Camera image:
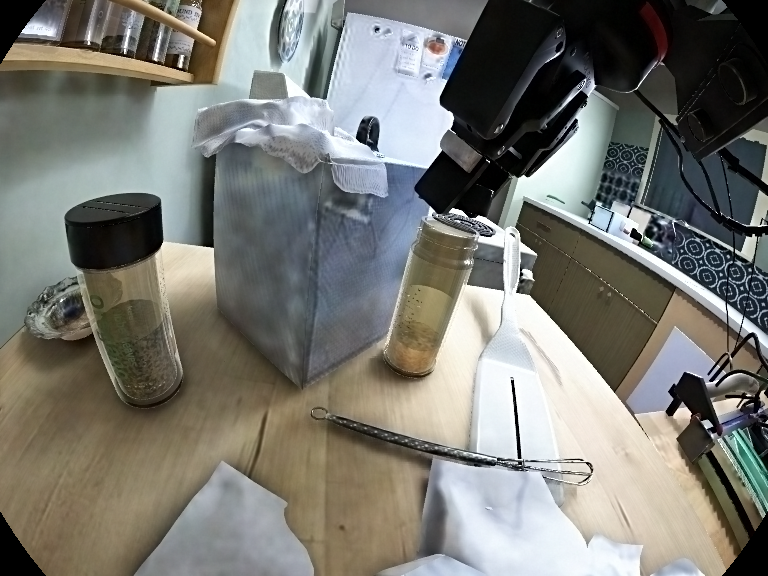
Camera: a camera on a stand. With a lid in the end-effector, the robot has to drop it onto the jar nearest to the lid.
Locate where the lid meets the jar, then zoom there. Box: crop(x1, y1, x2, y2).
crop(380, 150, 500, 270)
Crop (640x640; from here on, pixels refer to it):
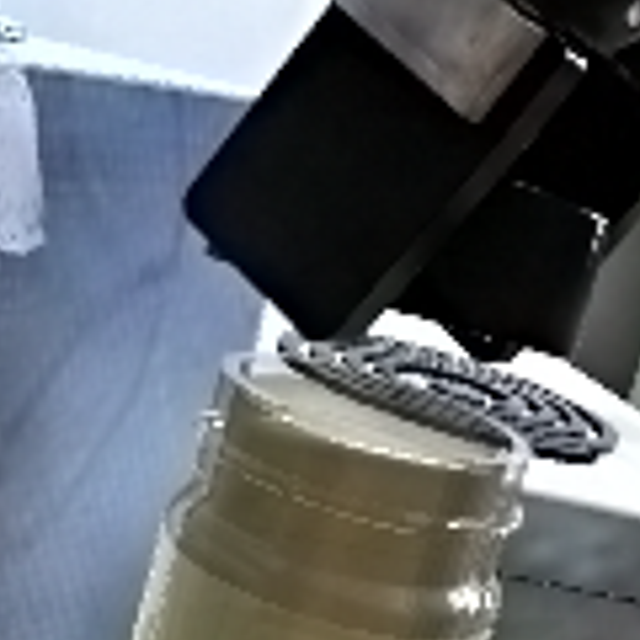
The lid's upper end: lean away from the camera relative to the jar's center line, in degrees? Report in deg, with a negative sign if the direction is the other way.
7
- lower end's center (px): [389, 306]
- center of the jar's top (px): [377, 403]
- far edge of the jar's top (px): [385, 374]
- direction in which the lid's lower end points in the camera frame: [-0.23, 0.92, 0.33]
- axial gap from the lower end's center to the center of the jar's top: 11.6 mm
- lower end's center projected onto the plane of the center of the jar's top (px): [361, 406]
